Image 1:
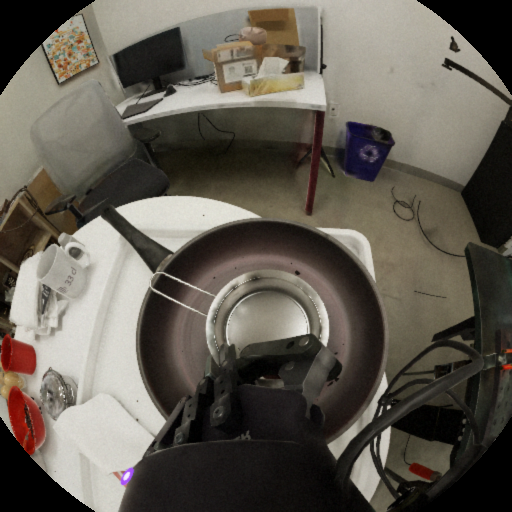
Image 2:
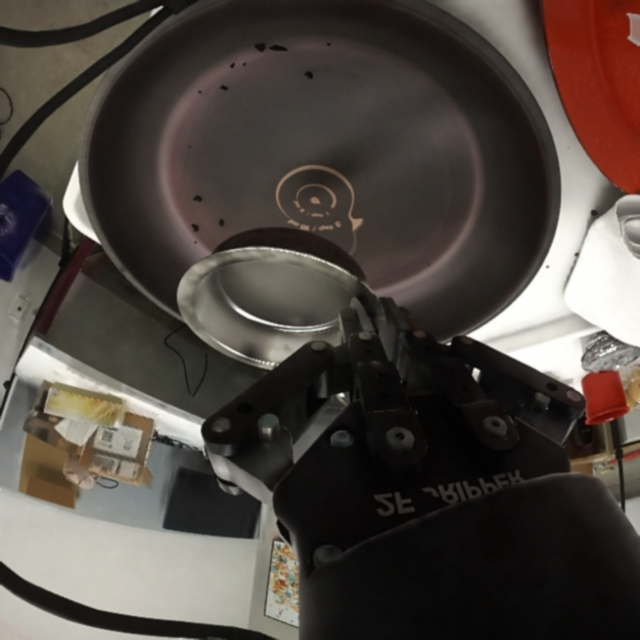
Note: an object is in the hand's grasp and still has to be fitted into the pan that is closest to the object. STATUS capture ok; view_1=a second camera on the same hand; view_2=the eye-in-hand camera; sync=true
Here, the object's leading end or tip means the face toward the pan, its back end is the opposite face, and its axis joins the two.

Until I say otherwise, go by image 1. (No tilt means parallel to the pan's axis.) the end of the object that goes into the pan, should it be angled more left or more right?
right

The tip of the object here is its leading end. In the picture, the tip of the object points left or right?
left

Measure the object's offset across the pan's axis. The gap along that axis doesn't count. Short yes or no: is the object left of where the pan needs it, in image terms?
No

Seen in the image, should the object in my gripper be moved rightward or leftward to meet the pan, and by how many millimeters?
Leftward, 13 mm

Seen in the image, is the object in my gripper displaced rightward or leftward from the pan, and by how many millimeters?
Rightward, 13 mm

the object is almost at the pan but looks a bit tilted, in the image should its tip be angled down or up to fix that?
its tip should be angled down.

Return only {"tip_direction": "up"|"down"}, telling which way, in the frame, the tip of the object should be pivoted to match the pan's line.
{"tip_direction": "down"}

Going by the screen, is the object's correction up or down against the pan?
The correction is up on the screen.

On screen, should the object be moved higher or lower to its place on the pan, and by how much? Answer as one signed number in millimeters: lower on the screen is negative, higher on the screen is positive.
+8 mm

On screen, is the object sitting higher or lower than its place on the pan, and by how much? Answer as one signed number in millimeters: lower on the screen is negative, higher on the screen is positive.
-8 mm
